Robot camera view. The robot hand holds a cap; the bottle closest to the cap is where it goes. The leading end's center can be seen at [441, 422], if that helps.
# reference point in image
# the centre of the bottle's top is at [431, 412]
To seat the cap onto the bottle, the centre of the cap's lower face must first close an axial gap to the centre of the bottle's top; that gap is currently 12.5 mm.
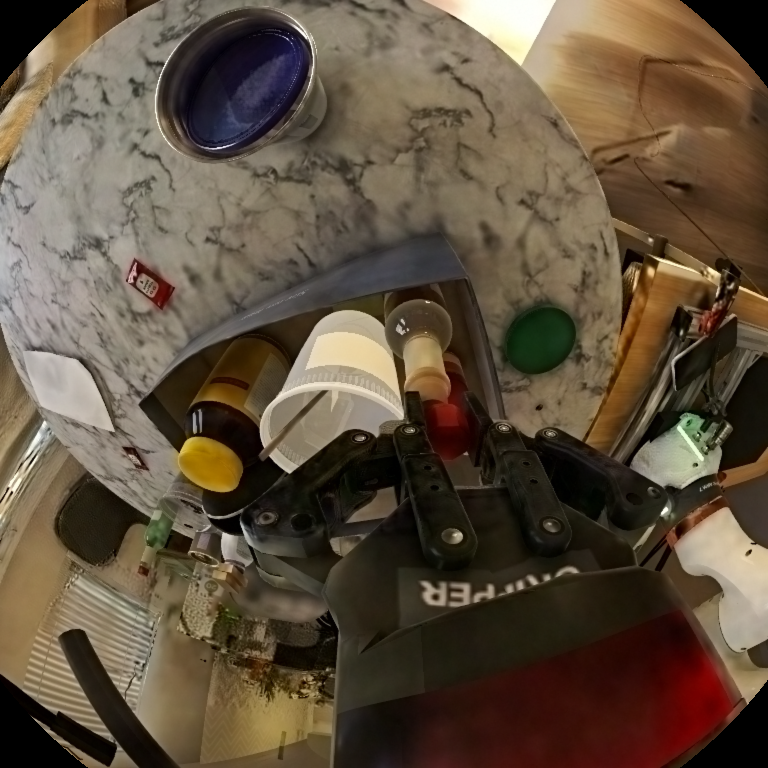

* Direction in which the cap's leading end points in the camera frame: [0.00, -0.60, 0.80]
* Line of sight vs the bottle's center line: 43 deg
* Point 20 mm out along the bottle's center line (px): [435, 440]
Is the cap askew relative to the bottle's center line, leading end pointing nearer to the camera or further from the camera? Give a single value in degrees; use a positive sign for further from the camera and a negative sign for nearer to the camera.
1
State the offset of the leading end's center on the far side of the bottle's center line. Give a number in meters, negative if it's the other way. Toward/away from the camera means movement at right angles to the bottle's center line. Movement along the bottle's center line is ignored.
-0.0044
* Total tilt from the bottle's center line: 1 deg
